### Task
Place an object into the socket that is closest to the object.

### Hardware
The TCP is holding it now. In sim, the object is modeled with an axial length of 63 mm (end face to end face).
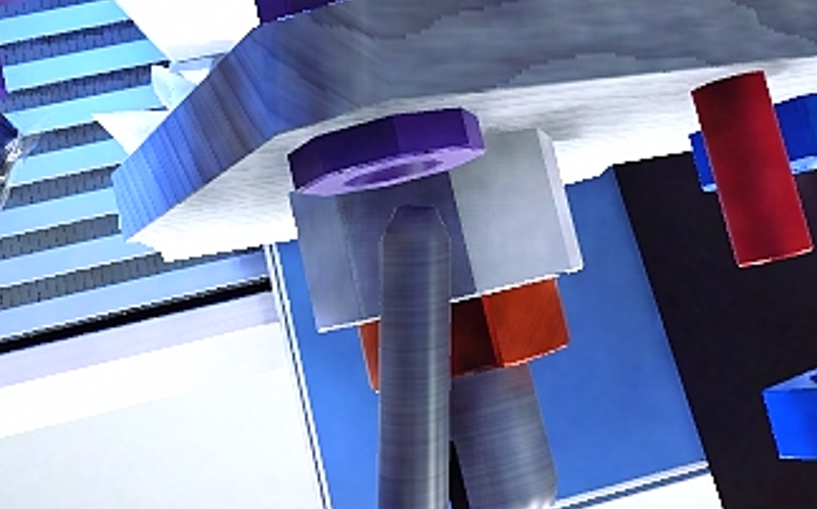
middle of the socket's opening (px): [392, 173]
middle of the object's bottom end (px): [416, 204]
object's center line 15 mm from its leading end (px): [414, 356]
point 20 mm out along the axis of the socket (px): [438, 372]
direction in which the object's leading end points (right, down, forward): [0.01, -1.00, 0.04]
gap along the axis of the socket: 4 mm
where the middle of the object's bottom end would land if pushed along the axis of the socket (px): [408, 169]
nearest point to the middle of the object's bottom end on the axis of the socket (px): [400, 208]
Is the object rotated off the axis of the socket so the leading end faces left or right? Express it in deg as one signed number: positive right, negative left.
13.4
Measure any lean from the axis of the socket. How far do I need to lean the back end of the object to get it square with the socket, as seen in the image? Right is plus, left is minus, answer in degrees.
13.4°
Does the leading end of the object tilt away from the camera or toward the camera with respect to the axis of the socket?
toward
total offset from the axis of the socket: 2 mm
